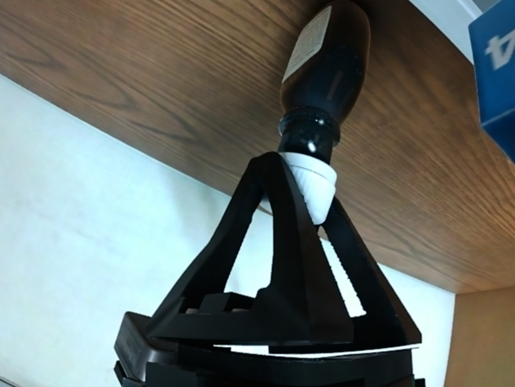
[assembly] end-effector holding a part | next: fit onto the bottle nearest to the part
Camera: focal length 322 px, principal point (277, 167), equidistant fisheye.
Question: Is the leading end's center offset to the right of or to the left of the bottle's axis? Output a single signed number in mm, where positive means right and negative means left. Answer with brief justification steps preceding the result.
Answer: Leading end at (304, 167), bottle at (302, 160)
Gap along the axis ≈ 3.5 mm
Pushed straight on, it lands at (306, 160)
Its miss has a component of 3.7 px right
Scale that way ≈ 2.27 px/mm
Offset = 3.7 / 2.27 = 1.6 mm
Final answer: 1.6
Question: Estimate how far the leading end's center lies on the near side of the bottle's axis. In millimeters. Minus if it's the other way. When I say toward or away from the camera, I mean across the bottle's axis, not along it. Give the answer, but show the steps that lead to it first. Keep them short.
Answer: Leading end at (304, 167), bottle at (302, 160)
Gap along the axis ≈ 3.5 mm
Pushed straight on, it lands at (306, 160)
Its miss has a component of 0.4 px to the near side
Scale that way ≈ 1.2 px/mm
Offset = 0.4 / 1.2 = 0.3 mm
Final answer: 0.3
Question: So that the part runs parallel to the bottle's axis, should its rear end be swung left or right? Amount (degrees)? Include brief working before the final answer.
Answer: Leading end at (304, 167)
10 mm back along its center line: (298, 188)
If it were straight, that would be at (299, 187)
The difference has a component of 1.4 px left
At about 2.37 px/mm, that's 1.4 / 2.37 = 0.6 mm
Its rear end leans asin(0.6 / 10) = 3° that way, so its leading end points right
Final answer: right, 3°
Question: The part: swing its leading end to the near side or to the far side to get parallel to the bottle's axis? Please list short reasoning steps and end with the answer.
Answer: If it were straight, the part would be seen about 59° from end-on
It's seen about 69° from end-on
Its rear end leans 69 - 59 = 10° to the far side, so its leading end points to the near side
Final answer: far side
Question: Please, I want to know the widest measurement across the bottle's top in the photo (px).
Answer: 54 px
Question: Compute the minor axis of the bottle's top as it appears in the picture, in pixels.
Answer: 29 px
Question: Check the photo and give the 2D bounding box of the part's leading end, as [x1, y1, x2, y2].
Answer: [273, 151, 337, 181]
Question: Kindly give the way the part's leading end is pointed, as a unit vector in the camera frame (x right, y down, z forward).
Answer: [0.31, -0.89, 0.33]
